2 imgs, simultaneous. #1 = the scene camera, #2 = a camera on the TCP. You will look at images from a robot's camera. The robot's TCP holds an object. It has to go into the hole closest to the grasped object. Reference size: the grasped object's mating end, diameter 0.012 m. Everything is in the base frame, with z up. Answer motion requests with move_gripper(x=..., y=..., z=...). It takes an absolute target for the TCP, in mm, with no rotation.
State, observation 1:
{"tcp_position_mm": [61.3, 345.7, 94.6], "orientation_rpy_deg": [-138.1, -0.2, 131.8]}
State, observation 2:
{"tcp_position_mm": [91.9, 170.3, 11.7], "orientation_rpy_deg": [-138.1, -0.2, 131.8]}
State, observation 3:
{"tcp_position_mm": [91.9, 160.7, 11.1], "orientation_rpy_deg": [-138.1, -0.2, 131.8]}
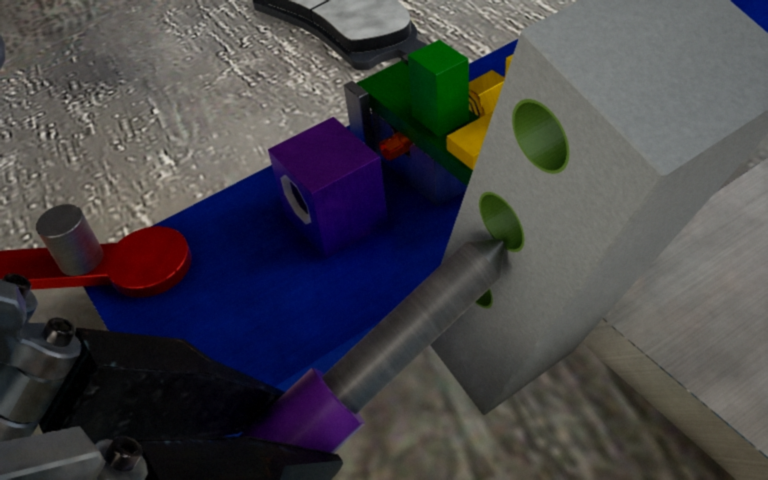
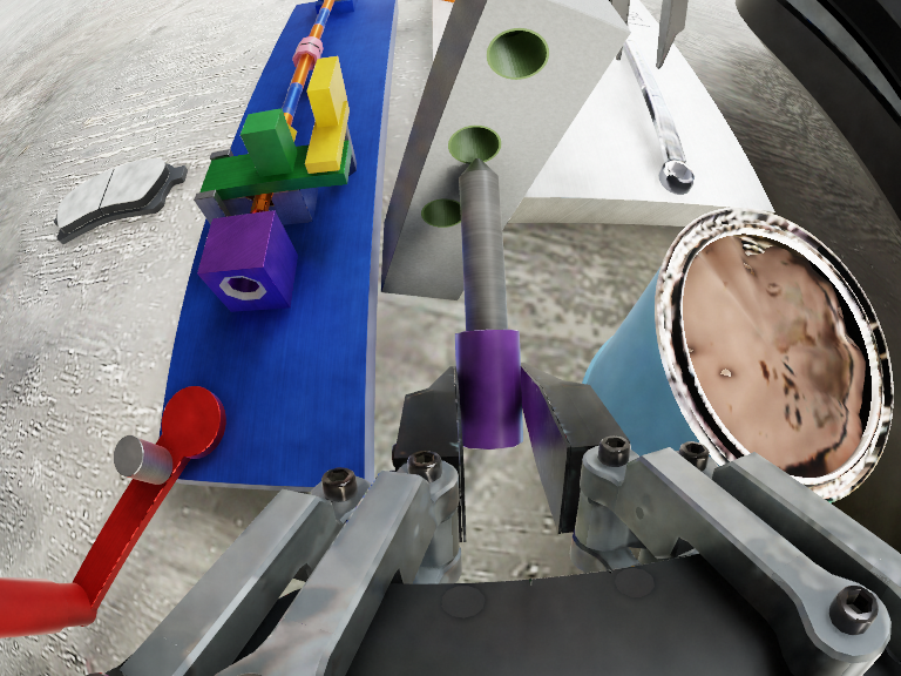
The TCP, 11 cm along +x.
move_gripper(x=201.9, y=160.7, z=11.1)
